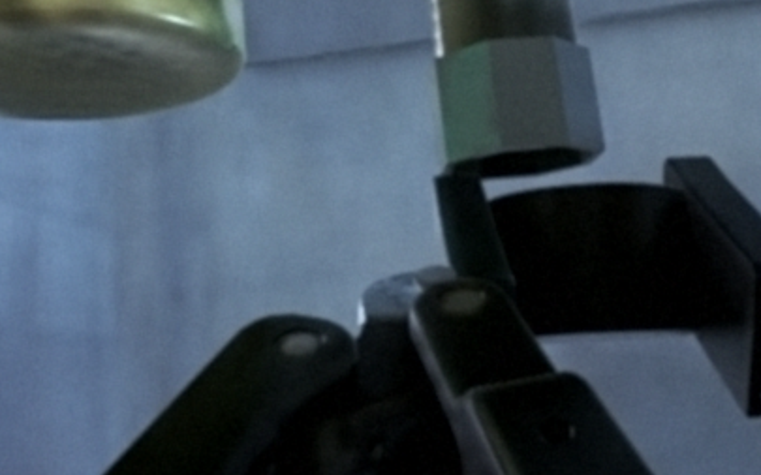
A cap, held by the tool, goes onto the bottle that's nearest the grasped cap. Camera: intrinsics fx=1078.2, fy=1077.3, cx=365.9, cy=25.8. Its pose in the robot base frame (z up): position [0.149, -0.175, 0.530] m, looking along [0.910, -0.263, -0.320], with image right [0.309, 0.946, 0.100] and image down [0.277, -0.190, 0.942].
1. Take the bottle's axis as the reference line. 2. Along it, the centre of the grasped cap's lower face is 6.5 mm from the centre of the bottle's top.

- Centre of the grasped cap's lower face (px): (580, 199)
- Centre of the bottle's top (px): (521, 164)
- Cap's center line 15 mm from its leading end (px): (591, 303)
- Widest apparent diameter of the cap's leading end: 209 px
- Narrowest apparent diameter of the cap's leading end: 32 px
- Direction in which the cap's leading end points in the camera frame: [-0.04, -0.95, 0.32]
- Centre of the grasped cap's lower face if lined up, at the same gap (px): (527, 206)
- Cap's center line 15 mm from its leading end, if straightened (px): (597, 302)
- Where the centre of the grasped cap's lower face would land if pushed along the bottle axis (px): (573, 157)

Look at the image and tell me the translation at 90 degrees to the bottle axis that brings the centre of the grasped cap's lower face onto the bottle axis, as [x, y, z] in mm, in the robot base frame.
[-1.1, -8.0, 0.0]

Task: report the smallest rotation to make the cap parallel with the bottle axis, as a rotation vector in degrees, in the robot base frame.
[-3, 1, 0]

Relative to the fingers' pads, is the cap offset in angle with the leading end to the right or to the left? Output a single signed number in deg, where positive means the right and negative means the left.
1

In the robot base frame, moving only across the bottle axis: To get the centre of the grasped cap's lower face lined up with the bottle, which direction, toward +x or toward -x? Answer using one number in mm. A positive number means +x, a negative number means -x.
-1.1

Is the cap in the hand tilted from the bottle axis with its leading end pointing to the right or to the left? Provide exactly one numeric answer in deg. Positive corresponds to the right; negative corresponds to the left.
3

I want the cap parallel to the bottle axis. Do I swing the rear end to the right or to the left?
Right

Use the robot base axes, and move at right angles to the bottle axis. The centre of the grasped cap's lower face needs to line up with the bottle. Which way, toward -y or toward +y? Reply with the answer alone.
-y

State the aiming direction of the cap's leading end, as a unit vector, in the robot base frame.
[0.01, 0.06, -1.00]
